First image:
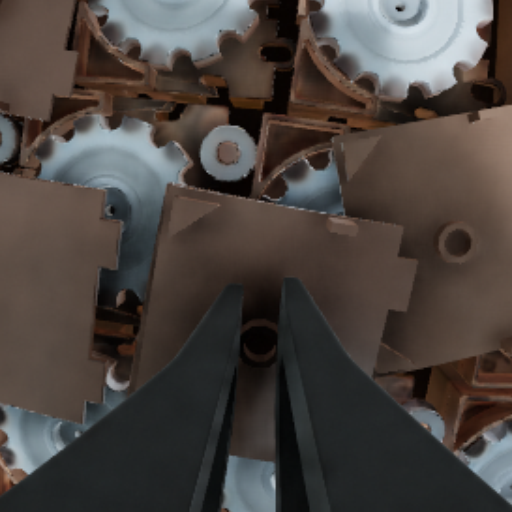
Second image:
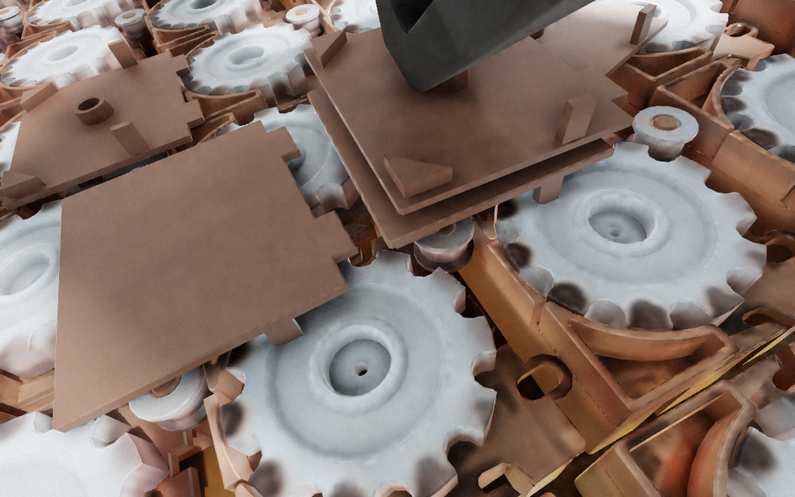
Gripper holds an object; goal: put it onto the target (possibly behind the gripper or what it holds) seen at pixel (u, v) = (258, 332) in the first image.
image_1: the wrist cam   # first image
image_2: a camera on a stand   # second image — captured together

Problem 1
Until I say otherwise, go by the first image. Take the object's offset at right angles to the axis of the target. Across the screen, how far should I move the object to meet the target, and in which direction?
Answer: 3 mm to the left
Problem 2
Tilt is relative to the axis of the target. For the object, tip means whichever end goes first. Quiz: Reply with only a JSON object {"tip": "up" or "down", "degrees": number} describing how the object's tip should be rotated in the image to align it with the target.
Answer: {"tip": "down", "degrees": 4}
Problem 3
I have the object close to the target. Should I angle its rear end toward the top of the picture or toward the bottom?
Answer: Top
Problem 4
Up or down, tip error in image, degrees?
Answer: Up 4°
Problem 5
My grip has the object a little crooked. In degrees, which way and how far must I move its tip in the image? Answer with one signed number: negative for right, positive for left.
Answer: -2°
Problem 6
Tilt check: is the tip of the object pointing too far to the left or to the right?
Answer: left
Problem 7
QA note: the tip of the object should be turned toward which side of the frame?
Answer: Right
